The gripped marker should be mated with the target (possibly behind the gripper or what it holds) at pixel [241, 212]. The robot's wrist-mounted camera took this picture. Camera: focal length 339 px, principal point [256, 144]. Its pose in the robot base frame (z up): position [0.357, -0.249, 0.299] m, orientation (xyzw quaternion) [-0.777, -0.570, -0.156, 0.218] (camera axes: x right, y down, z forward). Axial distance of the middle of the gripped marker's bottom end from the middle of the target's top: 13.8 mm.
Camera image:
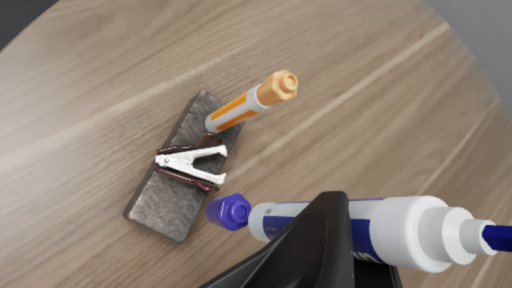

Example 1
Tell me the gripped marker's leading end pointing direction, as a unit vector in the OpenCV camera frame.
[-0.41, 0.18, 0.89]
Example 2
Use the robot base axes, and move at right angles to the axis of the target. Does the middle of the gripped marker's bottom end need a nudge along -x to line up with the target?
Yes
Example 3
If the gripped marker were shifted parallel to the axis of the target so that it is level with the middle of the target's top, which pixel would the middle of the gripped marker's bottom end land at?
[250, 220]
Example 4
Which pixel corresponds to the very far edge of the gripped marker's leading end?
[280, 222]
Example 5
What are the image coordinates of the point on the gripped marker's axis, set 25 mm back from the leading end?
[291, 223]
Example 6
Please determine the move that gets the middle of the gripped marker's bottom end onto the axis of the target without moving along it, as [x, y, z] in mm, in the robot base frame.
[-6.0, -3.6, 0.0]
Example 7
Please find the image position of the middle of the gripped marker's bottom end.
[264, 221]
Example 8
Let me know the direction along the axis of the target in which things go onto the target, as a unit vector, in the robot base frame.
[0.00, 0.00, -1.00]
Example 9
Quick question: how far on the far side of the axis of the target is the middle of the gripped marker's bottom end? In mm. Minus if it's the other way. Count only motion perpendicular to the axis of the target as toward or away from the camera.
+5.6
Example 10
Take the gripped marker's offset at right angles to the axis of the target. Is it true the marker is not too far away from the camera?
No
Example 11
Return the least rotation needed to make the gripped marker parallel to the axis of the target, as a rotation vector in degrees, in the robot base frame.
[-5, 2, 0]
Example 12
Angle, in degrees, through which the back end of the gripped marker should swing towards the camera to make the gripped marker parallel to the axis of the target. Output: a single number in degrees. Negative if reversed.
-5
